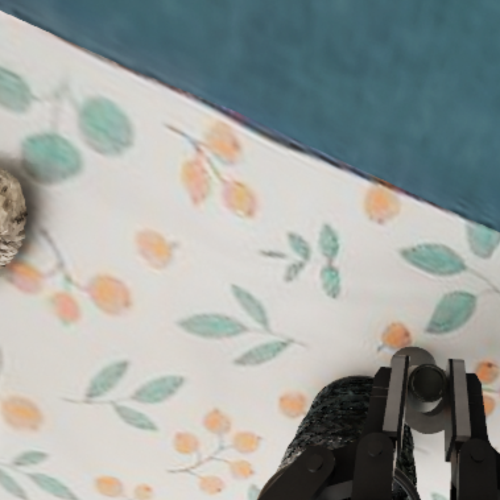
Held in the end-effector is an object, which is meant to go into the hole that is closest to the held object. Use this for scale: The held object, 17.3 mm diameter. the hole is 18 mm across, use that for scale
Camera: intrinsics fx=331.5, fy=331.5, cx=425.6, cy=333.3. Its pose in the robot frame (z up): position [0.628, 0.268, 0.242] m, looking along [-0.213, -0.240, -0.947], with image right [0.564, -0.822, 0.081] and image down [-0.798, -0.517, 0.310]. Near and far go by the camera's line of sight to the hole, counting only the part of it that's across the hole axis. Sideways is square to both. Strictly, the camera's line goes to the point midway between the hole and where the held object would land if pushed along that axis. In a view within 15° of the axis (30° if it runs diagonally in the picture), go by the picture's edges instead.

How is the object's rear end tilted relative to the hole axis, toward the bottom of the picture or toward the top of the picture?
Up

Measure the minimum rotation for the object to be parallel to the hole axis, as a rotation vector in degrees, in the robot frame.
[17, -6, -8]

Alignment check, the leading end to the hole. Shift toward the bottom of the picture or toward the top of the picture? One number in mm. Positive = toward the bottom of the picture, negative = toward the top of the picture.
1

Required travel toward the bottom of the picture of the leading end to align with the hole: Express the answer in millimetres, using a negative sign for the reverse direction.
1

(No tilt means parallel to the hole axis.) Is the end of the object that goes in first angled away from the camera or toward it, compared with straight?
away

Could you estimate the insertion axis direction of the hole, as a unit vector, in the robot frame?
[-0.42, -0.02, -0.91]

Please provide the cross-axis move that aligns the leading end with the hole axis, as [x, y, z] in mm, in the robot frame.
[0.5, -11.4, 0.0]

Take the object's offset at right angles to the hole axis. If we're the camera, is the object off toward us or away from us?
toward us

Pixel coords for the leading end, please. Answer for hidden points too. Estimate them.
(423, 395)

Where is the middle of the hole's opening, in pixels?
(431, 400)

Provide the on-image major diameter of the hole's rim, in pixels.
32 px

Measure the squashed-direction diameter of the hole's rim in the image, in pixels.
29 px

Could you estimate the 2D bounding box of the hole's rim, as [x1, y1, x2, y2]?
[416, 384, 445, 416]

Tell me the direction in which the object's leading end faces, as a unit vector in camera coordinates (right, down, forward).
[-0.06, 0.31, 0.95]

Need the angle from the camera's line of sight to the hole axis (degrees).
19.7°

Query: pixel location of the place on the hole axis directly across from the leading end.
(441, 404)

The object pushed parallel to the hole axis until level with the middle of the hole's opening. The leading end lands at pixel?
(414, 391)
